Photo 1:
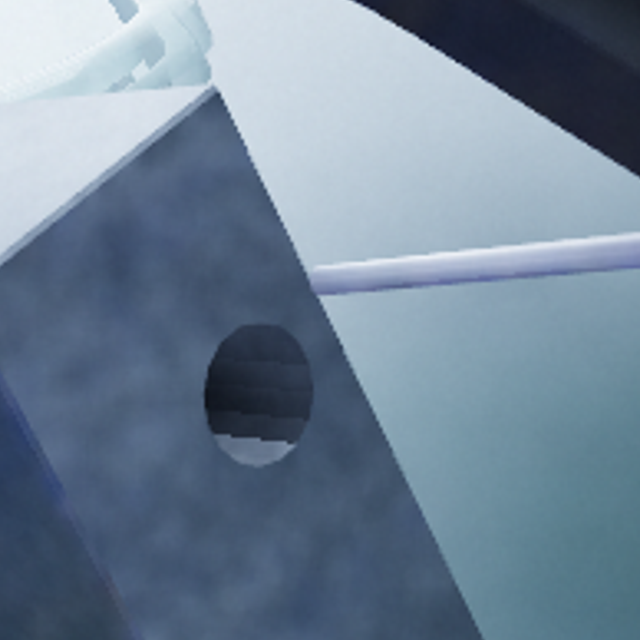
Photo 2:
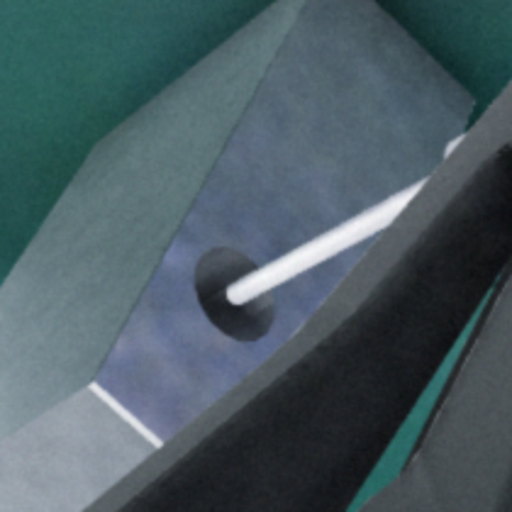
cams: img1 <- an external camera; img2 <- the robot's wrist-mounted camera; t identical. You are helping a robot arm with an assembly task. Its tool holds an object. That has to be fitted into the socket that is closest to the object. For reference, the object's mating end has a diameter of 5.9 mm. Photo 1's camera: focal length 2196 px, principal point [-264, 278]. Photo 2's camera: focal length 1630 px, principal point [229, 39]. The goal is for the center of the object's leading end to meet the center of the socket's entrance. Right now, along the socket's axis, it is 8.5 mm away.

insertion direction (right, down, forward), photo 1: [-0.48, -0.02, 0.88]
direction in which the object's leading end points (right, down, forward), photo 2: [-0.59, 0.43, 0.69]
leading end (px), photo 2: [233, 295]
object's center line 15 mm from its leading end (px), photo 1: [457, 269]
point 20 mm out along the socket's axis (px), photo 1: [446, 410]
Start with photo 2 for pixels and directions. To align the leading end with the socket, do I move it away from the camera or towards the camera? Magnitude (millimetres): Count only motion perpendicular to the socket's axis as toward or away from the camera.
9.5 mm away
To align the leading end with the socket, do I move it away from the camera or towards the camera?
away
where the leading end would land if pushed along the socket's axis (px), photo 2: [185, 326]
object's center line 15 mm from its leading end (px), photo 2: [320, 248]
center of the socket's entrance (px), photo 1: [259, 393]
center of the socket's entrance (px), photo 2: [234, 293]
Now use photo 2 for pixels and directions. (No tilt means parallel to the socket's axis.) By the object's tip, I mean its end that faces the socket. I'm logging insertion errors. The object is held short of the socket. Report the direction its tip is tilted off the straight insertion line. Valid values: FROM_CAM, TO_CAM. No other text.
FROM_CAM
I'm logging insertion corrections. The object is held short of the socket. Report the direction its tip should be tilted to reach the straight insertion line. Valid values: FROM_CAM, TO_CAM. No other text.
TO_CAM
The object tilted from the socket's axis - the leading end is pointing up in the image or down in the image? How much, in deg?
2 degrees up
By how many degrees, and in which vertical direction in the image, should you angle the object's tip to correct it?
2° down
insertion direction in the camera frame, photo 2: [-0.62, 0.49, 0.62]
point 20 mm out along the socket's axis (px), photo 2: [350, 220]
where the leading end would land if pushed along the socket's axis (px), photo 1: [242, 279]
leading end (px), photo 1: [317, 281]
